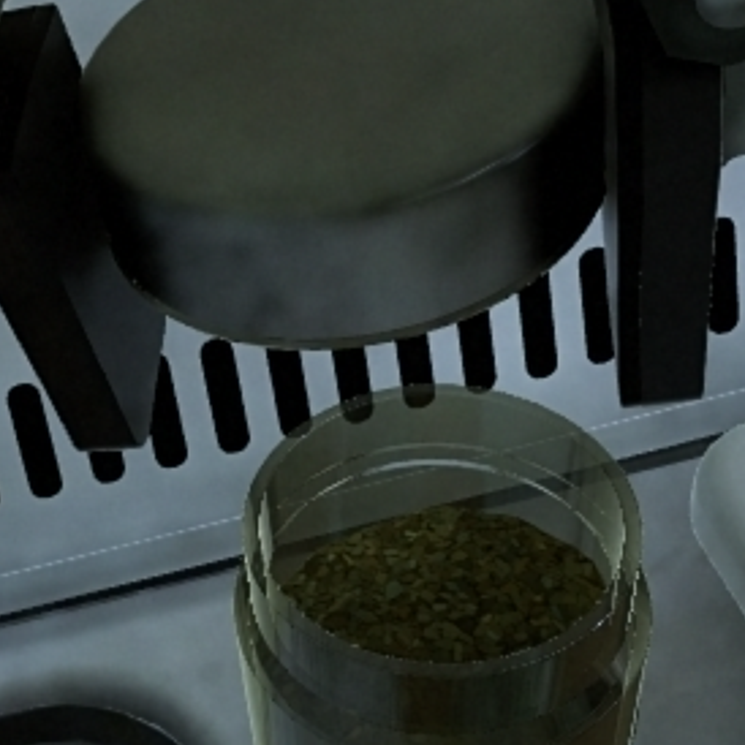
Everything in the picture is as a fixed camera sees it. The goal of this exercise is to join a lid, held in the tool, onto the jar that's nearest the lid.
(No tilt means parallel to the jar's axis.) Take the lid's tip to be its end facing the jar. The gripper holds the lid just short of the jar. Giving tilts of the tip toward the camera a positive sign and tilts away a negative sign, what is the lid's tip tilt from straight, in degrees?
-2°
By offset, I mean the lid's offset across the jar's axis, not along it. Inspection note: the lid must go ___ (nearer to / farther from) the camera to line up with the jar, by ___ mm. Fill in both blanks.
Nearer to, 11 mm
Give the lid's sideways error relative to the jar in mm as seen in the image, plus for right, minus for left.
-8 mm
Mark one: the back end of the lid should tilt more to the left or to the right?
right
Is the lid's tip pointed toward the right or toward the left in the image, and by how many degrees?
Toward the right, 6°
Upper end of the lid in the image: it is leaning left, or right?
left
